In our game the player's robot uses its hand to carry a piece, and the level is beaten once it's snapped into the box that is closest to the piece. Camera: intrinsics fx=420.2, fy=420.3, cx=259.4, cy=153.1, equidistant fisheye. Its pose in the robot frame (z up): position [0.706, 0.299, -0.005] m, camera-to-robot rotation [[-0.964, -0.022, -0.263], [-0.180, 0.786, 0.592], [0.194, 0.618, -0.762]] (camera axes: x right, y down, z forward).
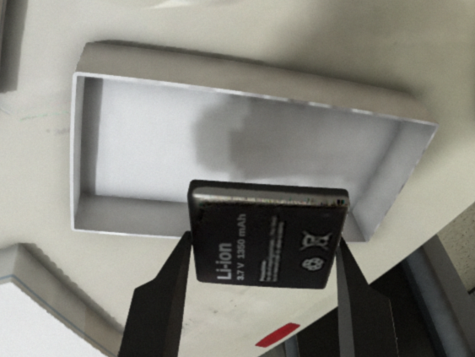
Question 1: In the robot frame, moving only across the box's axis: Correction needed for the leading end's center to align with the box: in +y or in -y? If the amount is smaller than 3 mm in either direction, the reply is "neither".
+y
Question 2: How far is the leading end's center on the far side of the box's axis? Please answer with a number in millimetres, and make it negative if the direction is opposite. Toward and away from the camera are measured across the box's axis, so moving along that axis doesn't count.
-6.0
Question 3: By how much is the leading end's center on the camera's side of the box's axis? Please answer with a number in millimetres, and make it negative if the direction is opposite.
6.0
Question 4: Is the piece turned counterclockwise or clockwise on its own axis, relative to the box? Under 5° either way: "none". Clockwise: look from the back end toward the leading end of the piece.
Counterclockwise
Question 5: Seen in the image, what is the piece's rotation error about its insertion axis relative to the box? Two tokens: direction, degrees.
anticlockwise 13
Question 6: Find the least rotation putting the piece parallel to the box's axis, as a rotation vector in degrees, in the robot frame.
[3, -13, 0]
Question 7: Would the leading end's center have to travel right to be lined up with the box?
Yes
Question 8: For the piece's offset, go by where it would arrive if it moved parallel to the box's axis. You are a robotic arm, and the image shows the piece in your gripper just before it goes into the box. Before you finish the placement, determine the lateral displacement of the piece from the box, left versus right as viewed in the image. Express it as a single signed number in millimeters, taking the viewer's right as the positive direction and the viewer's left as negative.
-2.1 mm
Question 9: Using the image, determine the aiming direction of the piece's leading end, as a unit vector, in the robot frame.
[-0.22, -0.05, -0.97]
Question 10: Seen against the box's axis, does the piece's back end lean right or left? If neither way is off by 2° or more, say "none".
Left
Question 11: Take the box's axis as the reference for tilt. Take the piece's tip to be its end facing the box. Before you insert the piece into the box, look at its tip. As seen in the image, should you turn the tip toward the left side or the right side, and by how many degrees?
The left side, 13 degrees
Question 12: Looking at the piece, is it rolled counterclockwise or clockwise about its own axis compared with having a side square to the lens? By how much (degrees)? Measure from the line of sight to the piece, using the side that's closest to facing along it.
Clockwise, 2°
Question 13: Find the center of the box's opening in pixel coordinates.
(255, 179)
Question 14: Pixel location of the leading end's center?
(265, 233)
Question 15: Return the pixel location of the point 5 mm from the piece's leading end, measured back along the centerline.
(265, 243)
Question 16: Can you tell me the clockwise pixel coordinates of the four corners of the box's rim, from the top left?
(74, 72), (437, 126), (367, 242), (74, 229)
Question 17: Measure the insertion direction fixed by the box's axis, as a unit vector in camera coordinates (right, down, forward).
[-0.19, -0.62, 0.76]
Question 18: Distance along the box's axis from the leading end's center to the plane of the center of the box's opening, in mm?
35.7 mm
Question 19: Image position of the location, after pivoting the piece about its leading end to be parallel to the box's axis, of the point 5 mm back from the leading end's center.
(268, 243)
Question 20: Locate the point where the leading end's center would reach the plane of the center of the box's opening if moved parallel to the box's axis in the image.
(248, 170)
